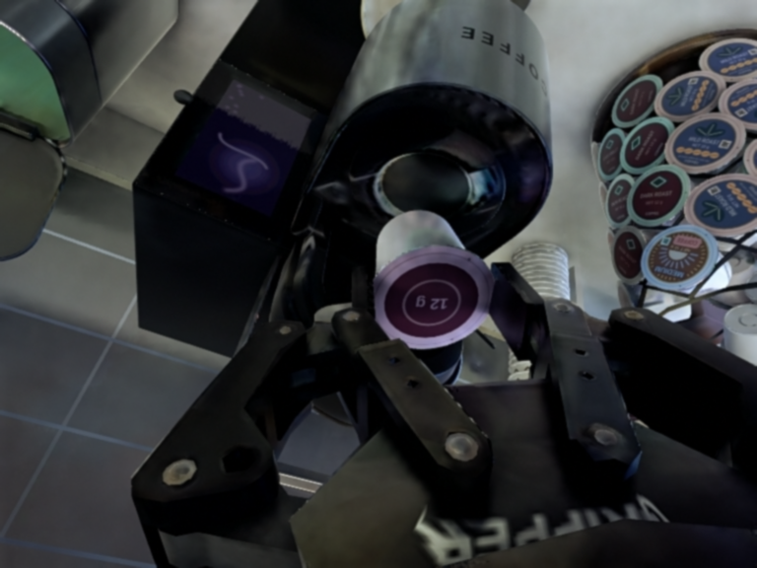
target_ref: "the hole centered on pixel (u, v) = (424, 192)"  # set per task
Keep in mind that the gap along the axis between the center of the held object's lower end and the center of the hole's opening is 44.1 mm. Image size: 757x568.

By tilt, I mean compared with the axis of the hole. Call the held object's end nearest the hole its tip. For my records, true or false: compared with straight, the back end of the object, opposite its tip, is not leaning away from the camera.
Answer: True
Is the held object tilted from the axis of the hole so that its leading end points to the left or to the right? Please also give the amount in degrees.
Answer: Left, 13°
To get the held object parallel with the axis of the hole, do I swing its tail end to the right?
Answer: No
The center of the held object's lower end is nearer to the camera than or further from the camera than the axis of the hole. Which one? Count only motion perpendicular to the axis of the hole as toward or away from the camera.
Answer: Nearer
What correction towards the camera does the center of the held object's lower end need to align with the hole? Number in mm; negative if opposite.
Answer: -9.9
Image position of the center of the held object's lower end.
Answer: [415, 244]
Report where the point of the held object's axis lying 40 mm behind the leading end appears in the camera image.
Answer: [429, 296]
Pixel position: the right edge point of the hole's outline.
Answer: [473, 200]
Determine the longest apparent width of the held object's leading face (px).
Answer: 78 px
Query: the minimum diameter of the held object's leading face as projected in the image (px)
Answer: 66 px
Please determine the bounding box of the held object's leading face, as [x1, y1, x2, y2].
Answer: [376, 209, 453, 276]
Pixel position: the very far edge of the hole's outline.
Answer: [418, 225]
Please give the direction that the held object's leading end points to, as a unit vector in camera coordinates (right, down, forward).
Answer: [-0.08, -0.58, 0.81]
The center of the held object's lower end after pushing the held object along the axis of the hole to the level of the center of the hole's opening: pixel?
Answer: [426, 179]
